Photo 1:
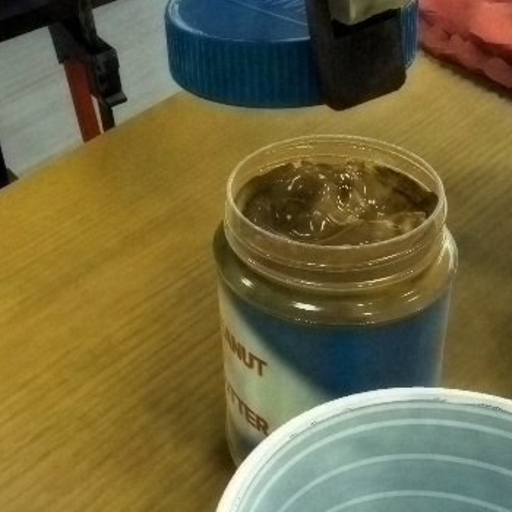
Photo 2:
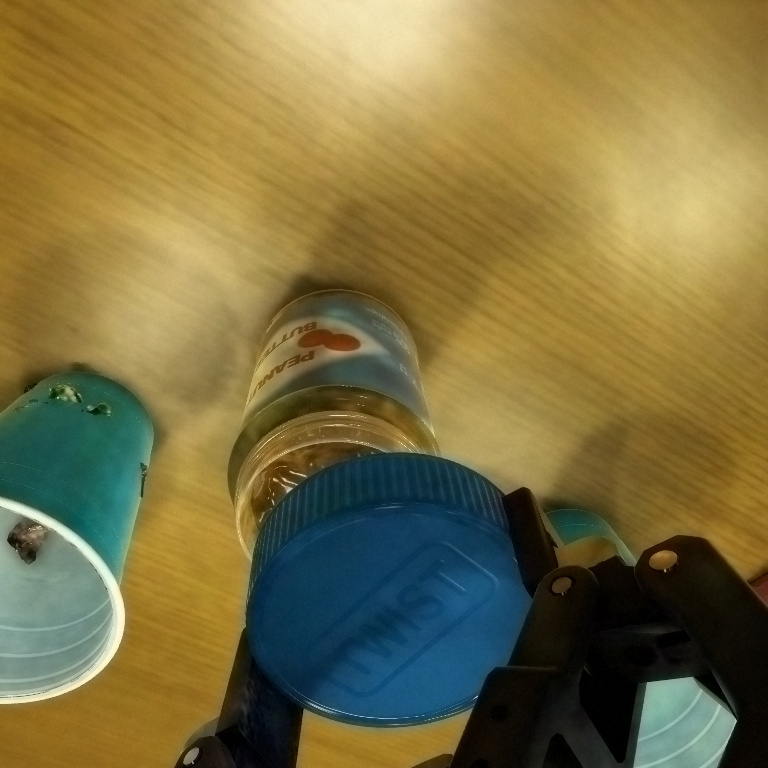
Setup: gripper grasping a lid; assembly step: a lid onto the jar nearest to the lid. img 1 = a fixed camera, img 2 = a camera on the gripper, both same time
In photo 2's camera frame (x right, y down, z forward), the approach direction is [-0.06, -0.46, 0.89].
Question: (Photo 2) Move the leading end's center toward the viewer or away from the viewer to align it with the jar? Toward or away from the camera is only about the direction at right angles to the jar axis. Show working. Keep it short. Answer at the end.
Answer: Photo 2: leading end at (392,570), jar at (336,524)
Photo 1: leading end at (287,54), jar at (330,185)
Let g be the gap along the axis, d the offset away from photo 2's camera, and s the offset to the right in photo 2
s ≈ 15.3 mm
In photo 2 it looks 11.8 mm out along the axis: 0.62 g + 0.78 d - 0.04 s = 11.8
In photo 1 it looks 40.1 mm out along the axis: 0.83 g - 0.02 d + 0.55 s = 40.1
Solving: g = 37.8 mm, d = -14.2 mm
Answer: away
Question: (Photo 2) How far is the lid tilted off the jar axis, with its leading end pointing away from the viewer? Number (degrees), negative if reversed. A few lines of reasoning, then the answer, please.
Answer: If it were straight, the lid would be seen about 42° from end-on
It's seen about 41° from end-on
Its back end leans 42 - 41 = 1° toward the viewer, so its leading end points away from the viewer
Answer: 1
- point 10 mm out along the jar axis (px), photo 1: (331,158)
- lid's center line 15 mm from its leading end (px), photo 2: (396,612)
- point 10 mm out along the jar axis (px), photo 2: (336,545)
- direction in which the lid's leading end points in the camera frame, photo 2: [-0.06, -0.44, 0.90]
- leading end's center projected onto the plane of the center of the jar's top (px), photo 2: (384,485)
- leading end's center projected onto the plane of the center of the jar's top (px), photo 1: (288,158)
